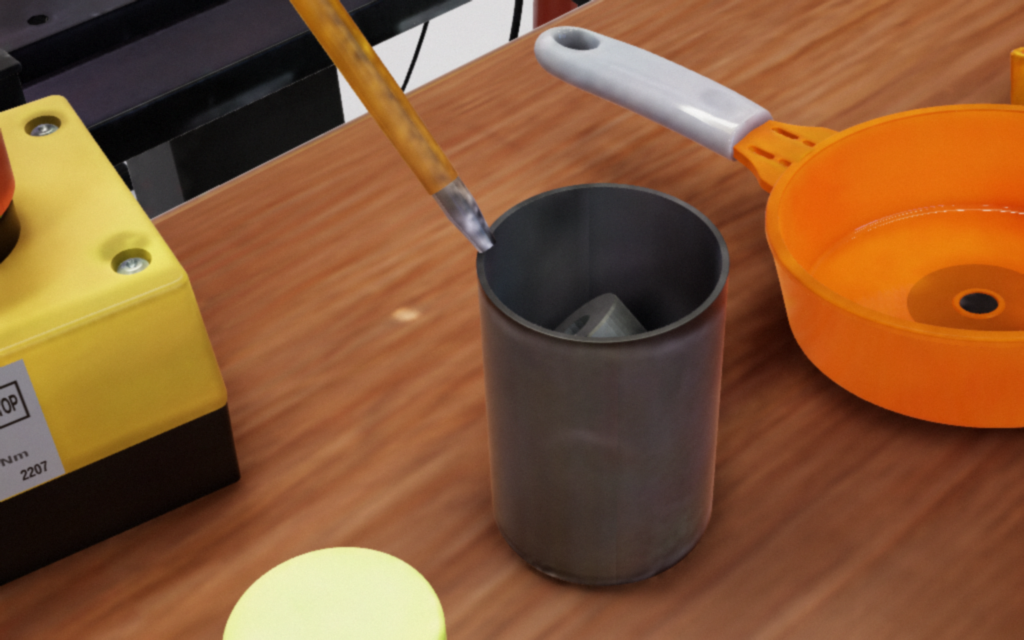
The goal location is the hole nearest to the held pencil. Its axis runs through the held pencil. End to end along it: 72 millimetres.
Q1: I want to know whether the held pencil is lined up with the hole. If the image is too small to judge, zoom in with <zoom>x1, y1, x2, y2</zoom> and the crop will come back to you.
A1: <zoom>290, 110, 630, 450</zoom>
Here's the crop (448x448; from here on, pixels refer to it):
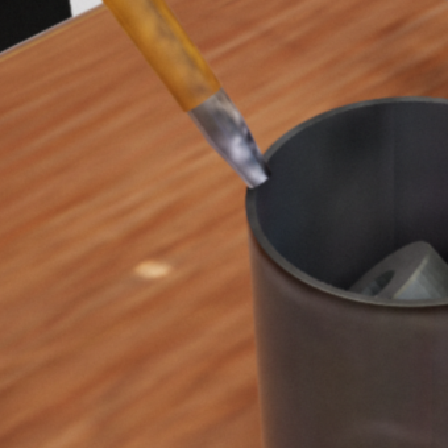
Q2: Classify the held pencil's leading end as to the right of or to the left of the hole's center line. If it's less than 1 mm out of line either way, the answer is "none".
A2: left
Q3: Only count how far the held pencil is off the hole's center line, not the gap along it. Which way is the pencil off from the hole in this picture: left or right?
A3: left
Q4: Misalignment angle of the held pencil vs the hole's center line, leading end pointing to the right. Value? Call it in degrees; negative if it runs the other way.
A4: -7
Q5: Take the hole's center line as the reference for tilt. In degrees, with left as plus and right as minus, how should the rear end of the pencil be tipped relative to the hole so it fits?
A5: +7°
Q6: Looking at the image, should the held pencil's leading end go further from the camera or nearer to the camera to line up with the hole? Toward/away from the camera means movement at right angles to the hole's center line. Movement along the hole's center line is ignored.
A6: further
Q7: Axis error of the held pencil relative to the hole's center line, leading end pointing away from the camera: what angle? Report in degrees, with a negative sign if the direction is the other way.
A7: -1
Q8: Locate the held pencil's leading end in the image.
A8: [261, 180]
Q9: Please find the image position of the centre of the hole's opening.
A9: [374, 287]
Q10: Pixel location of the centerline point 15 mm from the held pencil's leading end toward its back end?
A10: [193, 85]
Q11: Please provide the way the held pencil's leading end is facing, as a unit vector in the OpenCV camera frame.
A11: [0.57, 0.80, 0.21]
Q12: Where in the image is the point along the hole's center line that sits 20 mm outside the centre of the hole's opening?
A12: [277, 177]
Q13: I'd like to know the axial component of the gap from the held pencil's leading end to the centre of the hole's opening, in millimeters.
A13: 22.2 mm
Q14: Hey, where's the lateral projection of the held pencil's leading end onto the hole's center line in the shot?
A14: [266, 165]
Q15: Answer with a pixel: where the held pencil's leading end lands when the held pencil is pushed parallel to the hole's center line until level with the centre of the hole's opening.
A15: [372, 305]
